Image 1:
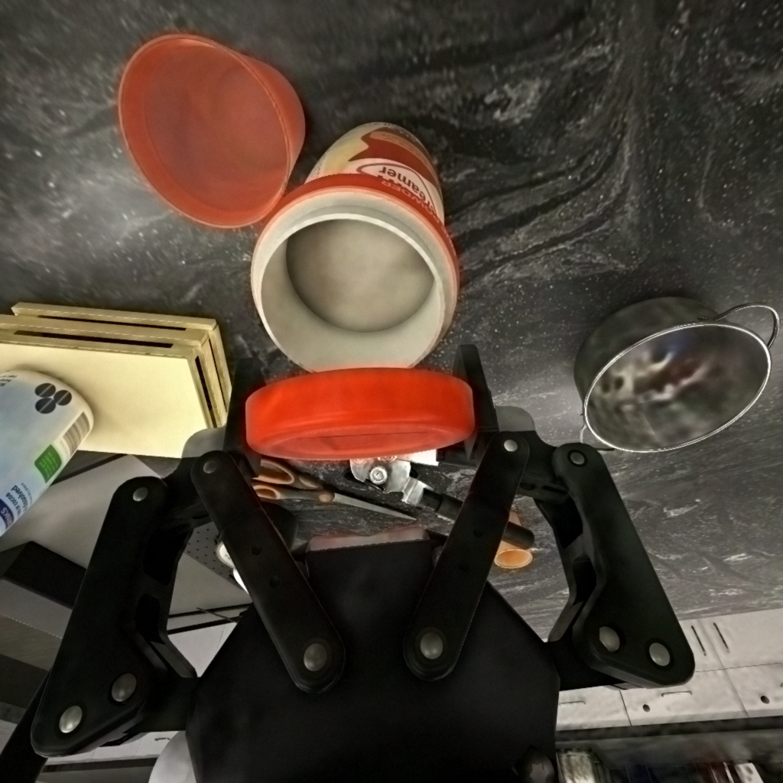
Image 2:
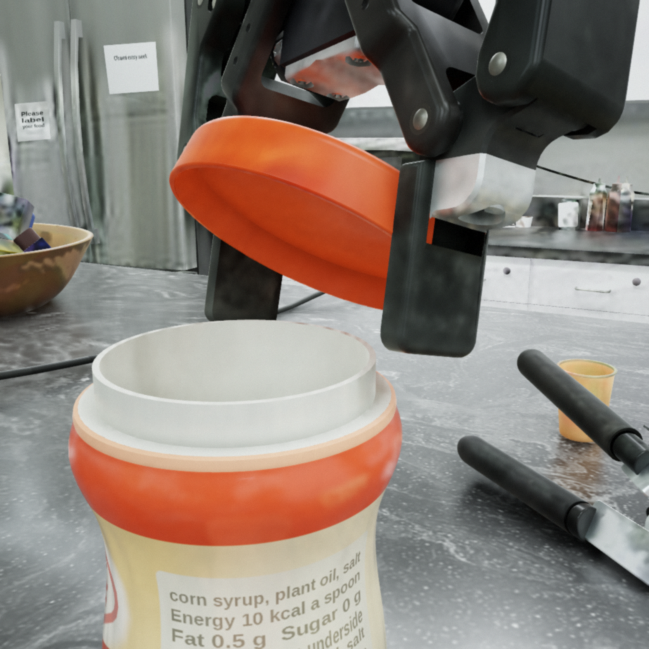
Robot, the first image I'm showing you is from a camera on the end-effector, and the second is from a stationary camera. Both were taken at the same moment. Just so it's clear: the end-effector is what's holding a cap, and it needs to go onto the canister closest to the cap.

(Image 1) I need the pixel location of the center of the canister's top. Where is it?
(350, 311)
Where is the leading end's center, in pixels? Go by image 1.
(361, 404)
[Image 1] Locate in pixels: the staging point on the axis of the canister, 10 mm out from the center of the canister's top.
(347, 326)
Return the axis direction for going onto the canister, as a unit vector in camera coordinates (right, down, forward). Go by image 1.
[0.04, -0.64, 0.77]
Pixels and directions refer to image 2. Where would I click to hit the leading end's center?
(307, 249)
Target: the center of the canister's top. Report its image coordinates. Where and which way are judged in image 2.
(237, 353)
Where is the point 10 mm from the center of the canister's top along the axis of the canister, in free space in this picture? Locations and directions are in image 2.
(236, 311)
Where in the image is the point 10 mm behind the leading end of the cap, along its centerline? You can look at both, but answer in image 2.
(323, 214)
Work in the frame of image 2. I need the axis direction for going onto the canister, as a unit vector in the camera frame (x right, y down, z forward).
[0.00, 0.97, 0.25]
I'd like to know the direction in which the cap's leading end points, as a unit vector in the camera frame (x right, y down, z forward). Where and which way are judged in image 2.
[-0.39, 0.90, -0.19]
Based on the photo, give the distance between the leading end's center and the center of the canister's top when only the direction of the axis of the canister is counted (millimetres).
21.7 mm
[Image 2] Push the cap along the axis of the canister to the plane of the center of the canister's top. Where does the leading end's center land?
(308, 333)
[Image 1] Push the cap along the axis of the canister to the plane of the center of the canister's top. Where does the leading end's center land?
(367, 365)
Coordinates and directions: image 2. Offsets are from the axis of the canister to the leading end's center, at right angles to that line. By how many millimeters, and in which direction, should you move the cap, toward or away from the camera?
16.1 mm toward the camera
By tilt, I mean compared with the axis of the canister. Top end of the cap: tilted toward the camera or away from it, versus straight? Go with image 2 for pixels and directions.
Away
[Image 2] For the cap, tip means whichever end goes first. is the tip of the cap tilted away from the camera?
no
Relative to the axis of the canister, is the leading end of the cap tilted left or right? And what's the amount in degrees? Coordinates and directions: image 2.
left, 24.9 deg
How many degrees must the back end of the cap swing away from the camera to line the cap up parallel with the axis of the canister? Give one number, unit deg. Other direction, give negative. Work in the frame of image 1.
-32.7
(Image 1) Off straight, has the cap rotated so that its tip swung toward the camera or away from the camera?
Toward the camera
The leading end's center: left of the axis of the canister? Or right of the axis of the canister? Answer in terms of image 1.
right
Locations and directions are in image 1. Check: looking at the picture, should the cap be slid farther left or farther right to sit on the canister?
Farther left
